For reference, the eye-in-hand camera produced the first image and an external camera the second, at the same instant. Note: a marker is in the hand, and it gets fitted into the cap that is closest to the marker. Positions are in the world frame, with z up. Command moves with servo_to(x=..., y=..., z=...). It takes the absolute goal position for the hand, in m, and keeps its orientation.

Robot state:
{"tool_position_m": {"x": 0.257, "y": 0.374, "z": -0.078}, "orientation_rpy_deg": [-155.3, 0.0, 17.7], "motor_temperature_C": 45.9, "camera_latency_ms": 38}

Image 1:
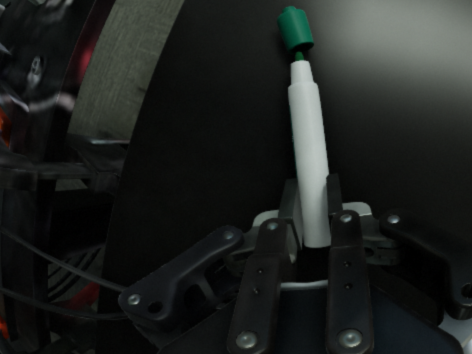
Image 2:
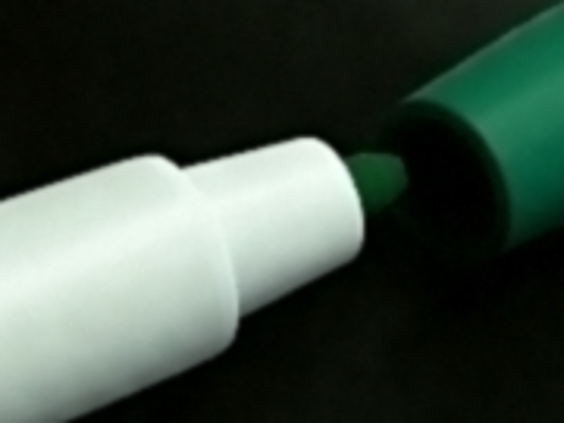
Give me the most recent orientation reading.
[-155.3, 0.0, 17.7]
